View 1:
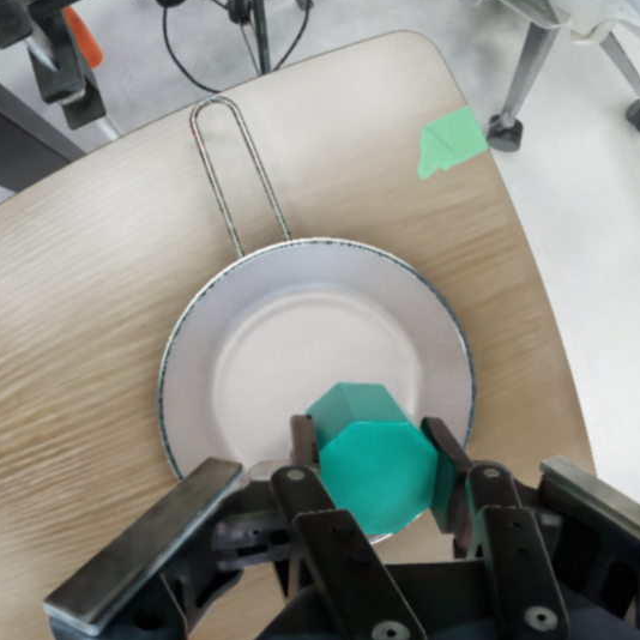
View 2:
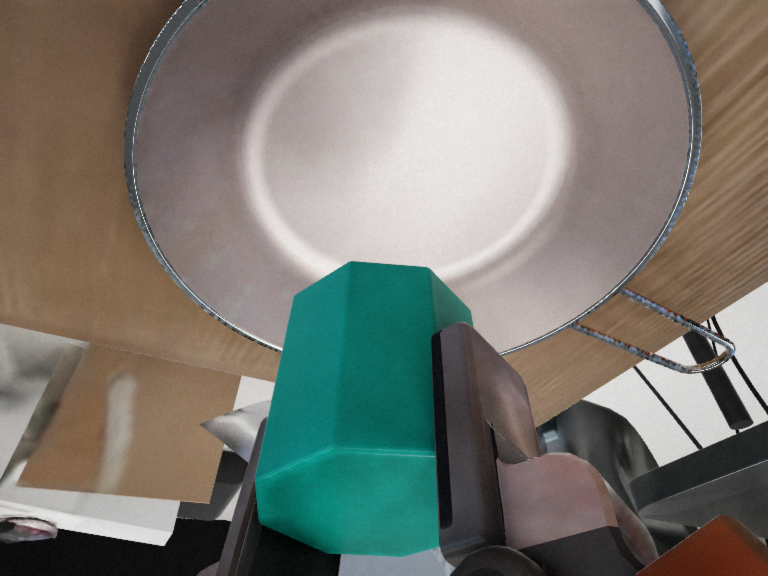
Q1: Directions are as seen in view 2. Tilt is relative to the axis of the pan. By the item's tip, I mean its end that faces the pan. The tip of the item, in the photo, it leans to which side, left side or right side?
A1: right

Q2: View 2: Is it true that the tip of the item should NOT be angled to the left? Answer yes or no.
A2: no

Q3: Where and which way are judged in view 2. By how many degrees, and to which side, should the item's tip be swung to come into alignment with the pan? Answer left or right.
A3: 2 degrees, left

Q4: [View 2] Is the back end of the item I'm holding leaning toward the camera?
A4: Yes.

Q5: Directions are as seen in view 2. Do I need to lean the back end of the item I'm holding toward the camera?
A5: No.

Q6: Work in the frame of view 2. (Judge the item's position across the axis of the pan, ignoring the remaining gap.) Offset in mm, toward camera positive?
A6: -1.8 mm

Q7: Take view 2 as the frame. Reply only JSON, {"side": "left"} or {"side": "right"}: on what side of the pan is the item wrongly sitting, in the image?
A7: {"side": "left"}
